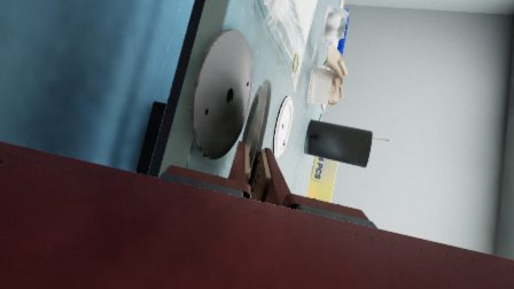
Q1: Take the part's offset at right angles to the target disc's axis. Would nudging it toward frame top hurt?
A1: No

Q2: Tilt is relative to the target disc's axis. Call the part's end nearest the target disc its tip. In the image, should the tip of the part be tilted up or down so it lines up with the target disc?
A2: down

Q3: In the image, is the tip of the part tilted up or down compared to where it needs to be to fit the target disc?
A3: up

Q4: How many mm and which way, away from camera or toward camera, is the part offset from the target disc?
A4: 3.4 mm toward the camera.

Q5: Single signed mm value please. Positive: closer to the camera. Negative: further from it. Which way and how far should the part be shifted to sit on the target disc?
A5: -3.4

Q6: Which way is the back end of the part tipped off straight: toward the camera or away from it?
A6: The back end is tipped away from the camera.
